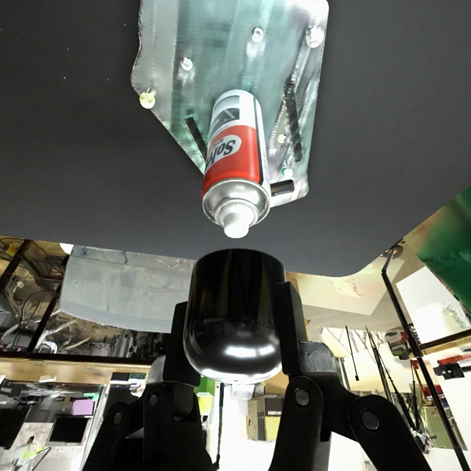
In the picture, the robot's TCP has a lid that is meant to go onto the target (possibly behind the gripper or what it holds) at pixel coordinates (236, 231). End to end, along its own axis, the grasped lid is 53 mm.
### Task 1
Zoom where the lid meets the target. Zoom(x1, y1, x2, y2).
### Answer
zoom(150, 170, 360, 380)
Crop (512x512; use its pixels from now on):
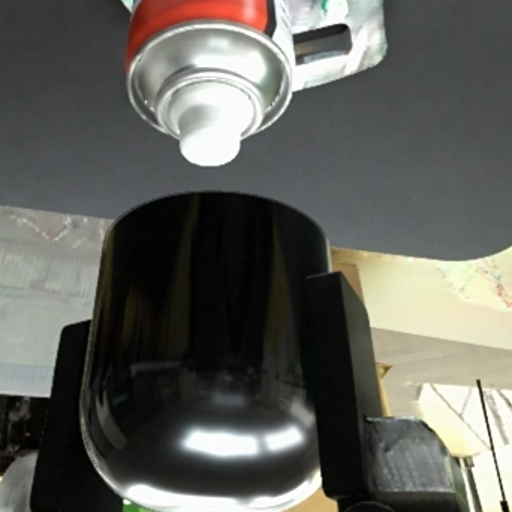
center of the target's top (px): (209, 149)
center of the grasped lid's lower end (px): (216, 255)
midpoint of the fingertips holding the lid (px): (208, 302)
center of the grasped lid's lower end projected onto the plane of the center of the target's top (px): (216, 139)
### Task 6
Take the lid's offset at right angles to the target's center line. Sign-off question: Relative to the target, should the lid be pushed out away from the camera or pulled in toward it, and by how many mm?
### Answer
Out away from the camera, 5 mm
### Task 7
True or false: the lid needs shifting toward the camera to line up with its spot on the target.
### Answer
False
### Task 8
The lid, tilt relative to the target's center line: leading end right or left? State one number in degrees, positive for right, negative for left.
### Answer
+1
